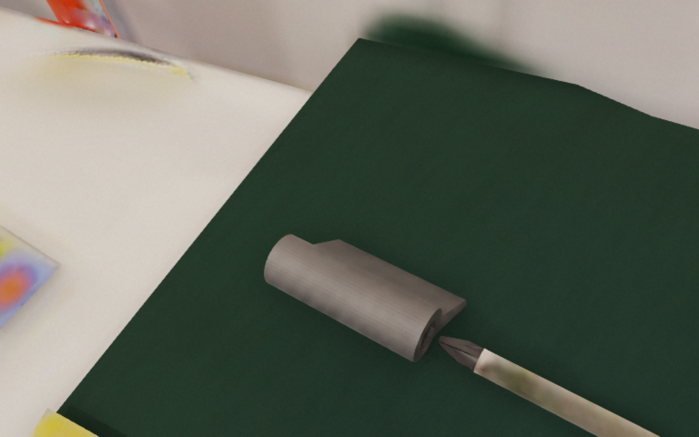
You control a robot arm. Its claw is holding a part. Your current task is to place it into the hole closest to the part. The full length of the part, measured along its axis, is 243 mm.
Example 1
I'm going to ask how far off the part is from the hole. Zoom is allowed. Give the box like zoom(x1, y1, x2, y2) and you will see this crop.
zoom(370, 257, 550, 437)
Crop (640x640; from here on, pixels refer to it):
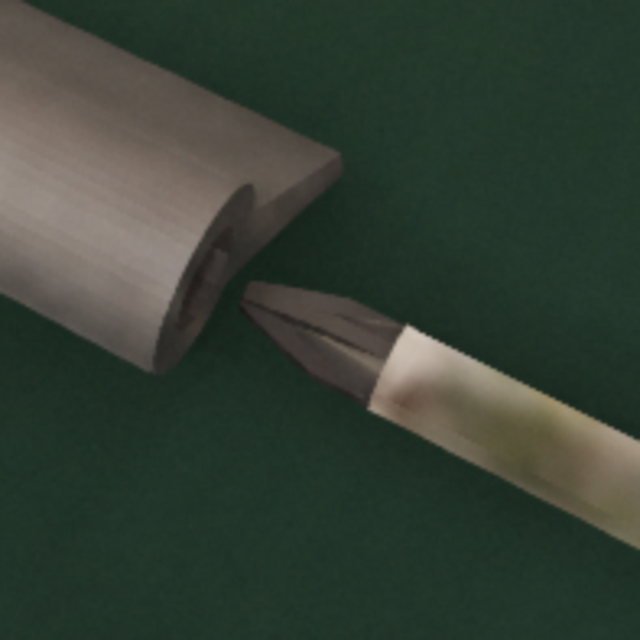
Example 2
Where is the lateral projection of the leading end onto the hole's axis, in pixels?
(247, 300)
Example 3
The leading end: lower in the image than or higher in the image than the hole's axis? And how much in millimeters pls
0 mm
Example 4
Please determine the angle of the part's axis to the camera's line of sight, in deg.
81 degrees
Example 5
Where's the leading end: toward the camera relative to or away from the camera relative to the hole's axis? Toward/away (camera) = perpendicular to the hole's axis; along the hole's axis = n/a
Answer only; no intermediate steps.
toward
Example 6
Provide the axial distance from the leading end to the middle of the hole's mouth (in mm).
3 mm
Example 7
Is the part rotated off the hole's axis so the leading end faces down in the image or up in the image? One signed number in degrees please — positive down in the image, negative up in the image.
1
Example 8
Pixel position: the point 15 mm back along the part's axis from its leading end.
(464, 403)
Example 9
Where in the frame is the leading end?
(245, 295)
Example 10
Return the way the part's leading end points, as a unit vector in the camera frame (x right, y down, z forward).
[-0.85, -0.38, 0.37]
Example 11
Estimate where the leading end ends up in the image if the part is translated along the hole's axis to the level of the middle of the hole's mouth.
(202, 273)
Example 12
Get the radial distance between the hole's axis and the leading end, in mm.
2 mm
